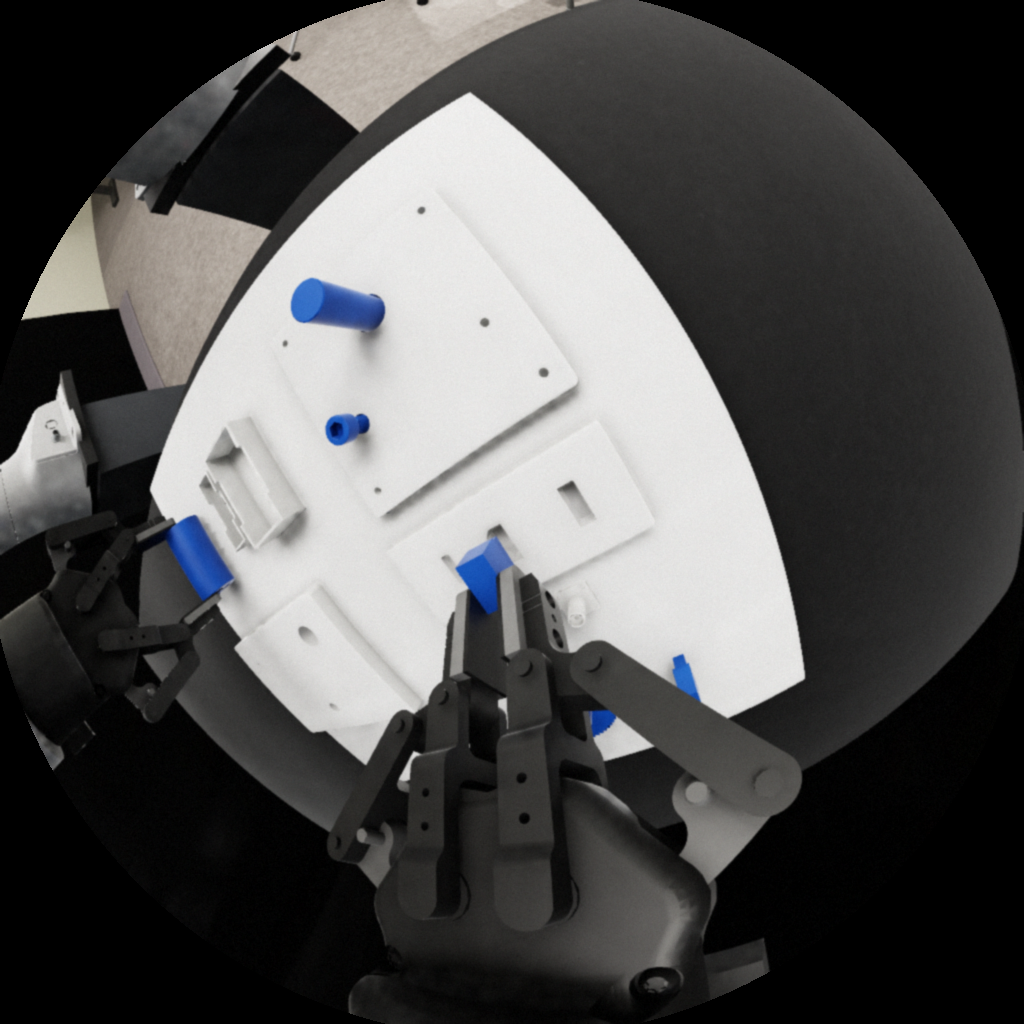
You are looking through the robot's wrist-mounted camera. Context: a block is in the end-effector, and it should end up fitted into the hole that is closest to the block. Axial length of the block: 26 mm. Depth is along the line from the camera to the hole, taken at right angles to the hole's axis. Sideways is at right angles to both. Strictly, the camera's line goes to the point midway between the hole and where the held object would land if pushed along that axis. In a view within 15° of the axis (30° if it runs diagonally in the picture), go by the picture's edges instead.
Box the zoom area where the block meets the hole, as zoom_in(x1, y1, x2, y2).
zoom_in(440, 500, 550, 610)
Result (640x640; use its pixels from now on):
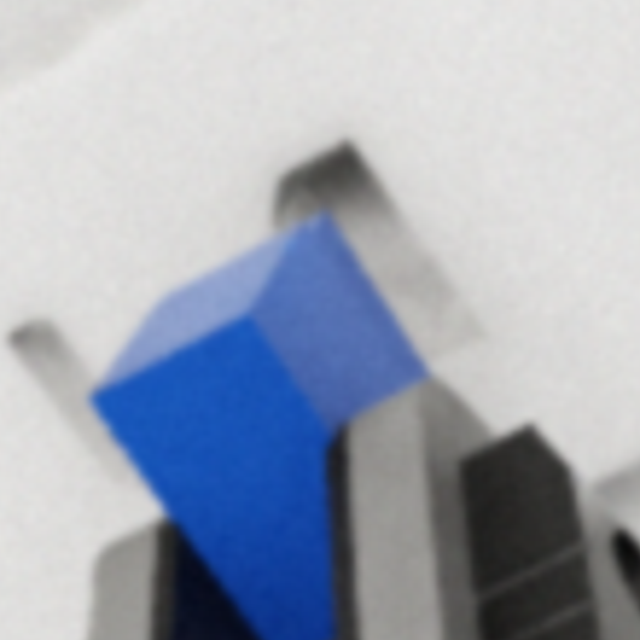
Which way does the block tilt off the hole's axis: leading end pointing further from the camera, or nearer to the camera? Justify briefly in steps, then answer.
Leading end at (341, 331)
20 mm back along its center line: (283, 453)
If it were straight, that would be at (276, 474)
The difference has a component of 21.7 px nearer to the camera
At about 13.15 px/mm, that's 21.7 / 13.15 = 1.7 mm
Its rear end leans asin(1.7 / 20) = 5° that way, so its leading end points further from the camera
Final answer: further
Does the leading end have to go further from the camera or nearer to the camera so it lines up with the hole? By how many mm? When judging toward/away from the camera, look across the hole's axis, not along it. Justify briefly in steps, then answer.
Leading end at (341, 331), hole at (365, 269)
Gap along the axis ≈ 8.7 mm
Pushed straight in, it lands at (366, 278)
Its miss has a component of 7.1 px further from the camera
Scale that way ≈ 11.76 px/mm
Offset = 7.1 / 11.76 = 0.6 mm
Final answer: 0.6 mm nearer
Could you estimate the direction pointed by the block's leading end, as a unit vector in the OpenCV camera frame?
[0.15, -0.27, 0.95]
